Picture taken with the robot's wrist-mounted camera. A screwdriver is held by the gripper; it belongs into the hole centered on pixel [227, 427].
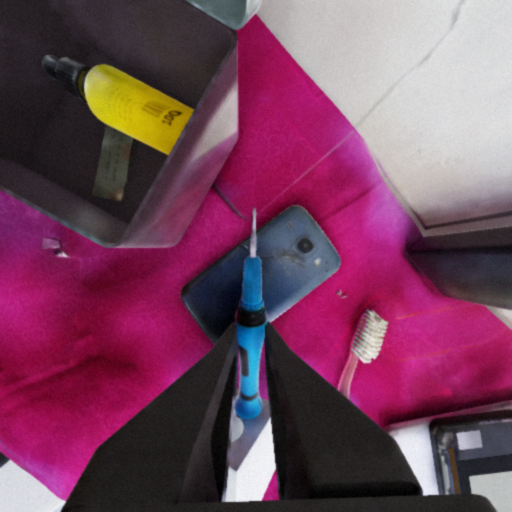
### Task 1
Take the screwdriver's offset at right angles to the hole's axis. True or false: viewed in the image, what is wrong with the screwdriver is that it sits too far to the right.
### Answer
True

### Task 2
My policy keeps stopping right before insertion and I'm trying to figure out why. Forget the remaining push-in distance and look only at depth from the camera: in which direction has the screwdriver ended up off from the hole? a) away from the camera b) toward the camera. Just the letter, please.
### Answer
a

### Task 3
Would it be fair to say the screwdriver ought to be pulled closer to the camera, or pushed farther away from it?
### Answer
pulled

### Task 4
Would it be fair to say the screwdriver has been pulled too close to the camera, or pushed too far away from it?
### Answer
pushed

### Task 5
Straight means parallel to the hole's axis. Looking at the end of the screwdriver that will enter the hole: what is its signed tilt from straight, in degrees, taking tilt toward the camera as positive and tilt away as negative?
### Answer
-16°

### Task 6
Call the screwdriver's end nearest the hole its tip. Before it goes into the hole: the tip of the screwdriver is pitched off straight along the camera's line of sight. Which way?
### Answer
Away from the lens
